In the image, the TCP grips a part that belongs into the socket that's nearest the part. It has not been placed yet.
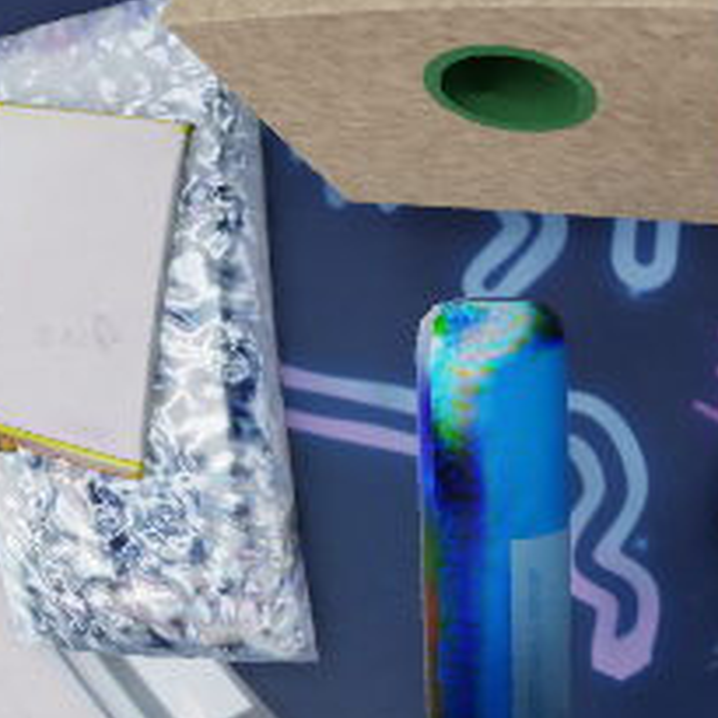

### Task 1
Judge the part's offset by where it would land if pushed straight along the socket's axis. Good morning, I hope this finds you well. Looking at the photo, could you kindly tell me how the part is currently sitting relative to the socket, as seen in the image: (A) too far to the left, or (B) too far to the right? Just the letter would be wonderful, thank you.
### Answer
B
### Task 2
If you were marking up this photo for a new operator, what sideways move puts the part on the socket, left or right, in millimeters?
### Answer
Left, 2.1 mm
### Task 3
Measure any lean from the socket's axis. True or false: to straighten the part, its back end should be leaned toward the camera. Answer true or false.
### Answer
true
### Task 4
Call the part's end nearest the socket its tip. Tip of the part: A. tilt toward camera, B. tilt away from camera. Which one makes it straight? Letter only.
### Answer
B
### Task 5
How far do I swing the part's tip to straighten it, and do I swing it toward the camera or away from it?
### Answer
11°, away from the camera
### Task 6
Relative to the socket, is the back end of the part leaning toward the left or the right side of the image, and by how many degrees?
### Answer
Toward the right side, 10 degrees
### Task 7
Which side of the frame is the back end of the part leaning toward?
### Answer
Right
